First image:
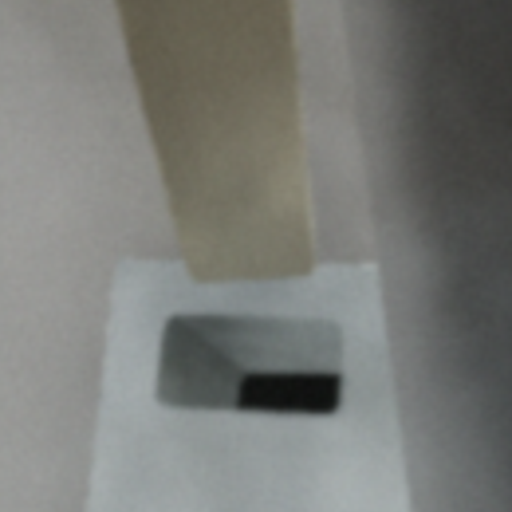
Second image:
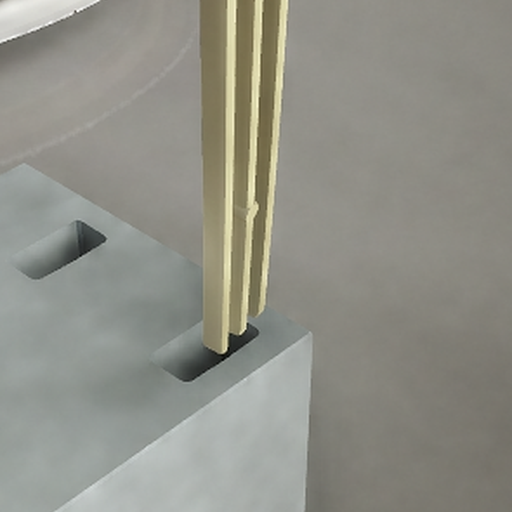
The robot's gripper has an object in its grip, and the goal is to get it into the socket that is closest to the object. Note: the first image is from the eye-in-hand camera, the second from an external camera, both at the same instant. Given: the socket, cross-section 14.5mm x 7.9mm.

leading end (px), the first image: (252, 262)
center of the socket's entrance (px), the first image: (249, 363)
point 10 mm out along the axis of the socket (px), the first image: (219, 338)
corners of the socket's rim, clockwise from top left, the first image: (164, 312), (345, 318), (338, 414), (153, 406)
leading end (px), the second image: (234, 328)
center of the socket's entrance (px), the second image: (205, 344)
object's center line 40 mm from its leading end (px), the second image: (245, 85)
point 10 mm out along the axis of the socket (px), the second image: (204, 285)
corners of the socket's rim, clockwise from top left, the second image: (145, 357), (222, 307), (264, 332), (186, 385)
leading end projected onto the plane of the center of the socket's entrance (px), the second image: (234, 373)
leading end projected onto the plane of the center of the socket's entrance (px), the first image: (274, 283)
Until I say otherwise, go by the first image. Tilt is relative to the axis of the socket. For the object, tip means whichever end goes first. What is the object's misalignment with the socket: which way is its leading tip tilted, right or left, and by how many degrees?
Left, 9 degrees
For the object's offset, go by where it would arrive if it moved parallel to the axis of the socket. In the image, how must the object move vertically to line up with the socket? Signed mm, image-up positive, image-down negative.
-6 mm
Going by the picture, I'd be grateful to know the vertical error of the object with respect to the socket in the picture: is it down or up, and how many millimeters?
Up, 6 mm
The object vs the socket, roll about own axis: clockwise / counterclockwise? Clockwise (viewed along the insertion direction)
counterclockwise
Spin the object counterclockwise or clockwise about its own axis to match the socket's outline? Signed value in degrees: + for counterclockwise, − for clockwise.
-8
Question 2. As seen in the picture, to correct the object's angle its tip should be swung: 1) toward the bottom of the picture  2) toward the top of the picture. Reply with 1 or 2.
2
